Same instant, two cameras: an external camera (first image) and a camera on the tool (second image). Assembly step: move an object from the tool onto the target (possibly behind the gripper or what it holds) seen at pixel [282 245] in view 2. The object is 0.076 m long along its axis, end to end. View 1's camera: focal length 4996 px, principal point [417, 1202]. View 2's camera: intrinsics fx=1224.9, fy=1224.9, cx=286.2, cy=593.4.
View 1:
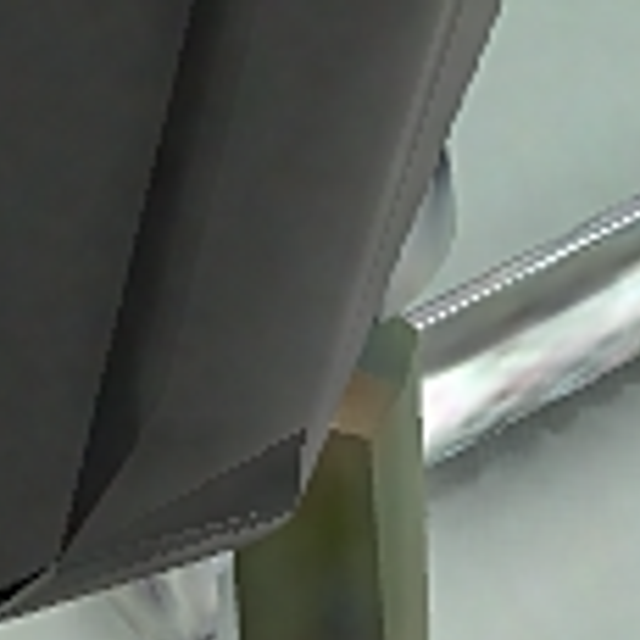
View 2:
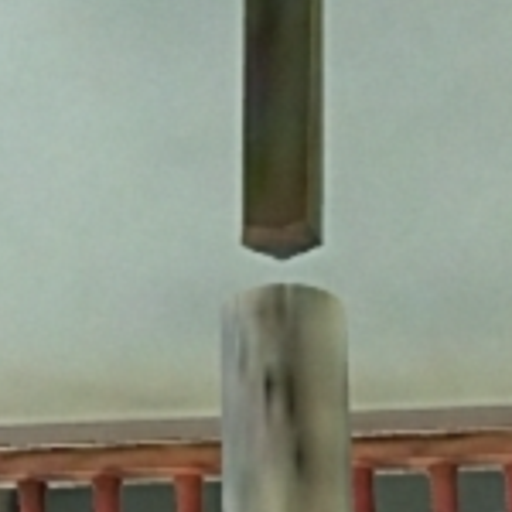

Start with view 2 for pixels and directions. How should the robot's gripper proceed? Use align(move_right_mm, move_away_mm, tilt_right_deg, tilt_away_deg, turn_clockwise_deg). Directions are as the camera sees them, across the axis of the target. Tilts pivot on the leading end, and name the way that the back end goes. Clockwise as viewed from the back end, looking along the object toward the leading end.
align(0.2, 0.5, 0, 7, 0)
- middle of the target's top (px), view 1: [318, 353]
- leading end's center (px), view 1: [301, 225]
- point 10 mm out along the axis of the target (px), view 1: [300, 165]
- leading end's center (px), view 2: [282, 314]
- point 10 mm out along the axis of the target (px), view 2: [285, 341]
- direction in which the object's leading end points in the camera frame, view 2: [-0.03, -0.97, 0.25]
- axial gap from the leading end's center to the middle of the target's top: 7 mm
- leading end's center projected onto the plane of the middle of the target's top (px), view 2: [281, 242]
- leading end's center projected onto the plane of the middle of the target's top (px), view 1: [314, 362]
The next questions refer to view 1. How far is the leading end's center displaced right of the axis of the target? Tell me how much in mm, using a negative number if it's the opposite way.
0
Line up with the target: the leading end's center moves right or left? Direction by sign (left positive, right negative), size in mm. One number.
0
